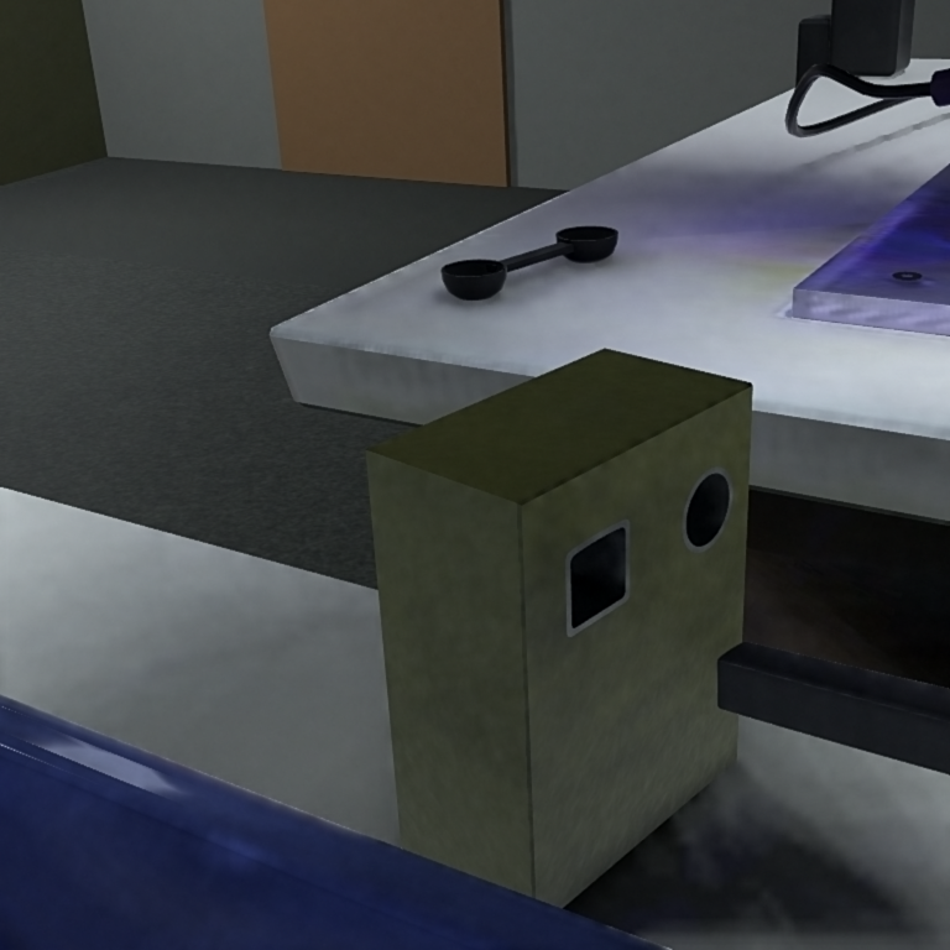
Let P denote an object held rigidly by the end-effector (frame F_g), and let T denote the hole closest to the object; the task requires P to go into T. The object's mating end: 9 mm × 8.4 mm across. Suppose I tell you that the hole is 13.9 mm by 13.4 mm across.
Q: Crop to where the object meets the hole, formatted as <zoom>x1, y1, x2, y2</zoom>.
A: <zoom>430, 440, 870, 880</zoom>
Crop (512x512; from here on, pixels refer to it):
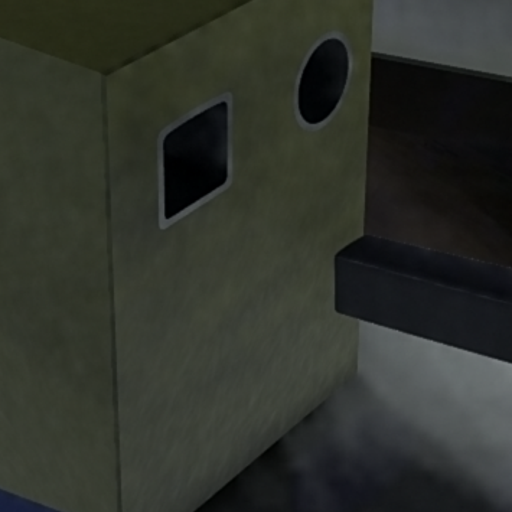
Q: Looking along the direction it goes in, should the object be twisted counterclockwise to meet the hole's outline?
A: Yes.
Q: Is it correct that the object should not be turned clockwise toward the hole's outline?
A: Yes
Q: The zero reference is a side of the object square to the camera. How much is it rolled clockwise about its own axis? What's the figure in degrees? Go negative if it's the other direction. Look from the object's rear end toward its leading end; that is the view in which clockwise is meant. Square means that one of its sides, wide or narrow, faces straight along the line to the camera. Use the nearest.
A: -27
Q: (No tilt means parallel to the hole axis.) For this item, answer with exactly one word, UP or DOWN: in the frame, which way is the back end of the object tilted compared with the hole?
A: UP
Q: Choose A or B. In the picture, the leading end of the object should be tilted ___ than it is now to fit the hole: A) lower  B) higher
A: B
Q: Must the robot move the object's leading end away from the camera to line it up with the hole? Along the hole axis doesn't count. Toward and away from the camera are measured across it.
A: no
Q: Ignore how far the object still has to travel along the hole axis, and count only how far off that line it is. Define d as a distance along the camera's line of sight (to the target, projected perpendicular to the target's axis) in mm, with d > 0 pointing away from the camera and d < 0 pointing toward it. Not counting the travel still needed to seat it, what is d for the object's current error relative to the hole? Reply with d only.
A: 5.5
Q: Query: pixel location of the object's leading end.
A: (348, 271)
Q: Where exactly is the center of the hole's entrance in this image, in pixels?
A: (196, 158)
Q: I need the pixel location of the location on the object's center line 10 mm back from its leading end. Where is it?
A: (420, 289)
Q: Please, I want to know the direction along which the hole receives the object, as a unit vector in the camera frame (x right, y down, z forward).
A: [-0.73, -0.25, 0.64]
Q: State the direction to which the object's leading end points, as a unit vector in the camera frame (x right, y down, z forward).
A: [-0.76, -0.12, 0.64]
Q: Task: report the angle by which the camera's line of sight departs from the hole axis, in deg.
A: 57
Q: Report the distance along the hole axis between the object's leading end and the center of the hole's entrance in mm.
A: 24.3 mm
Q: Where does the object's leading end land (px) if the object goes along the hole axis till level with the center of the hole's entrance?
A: (199, 211)
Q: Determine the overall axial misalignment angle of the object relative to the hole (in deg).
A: 7
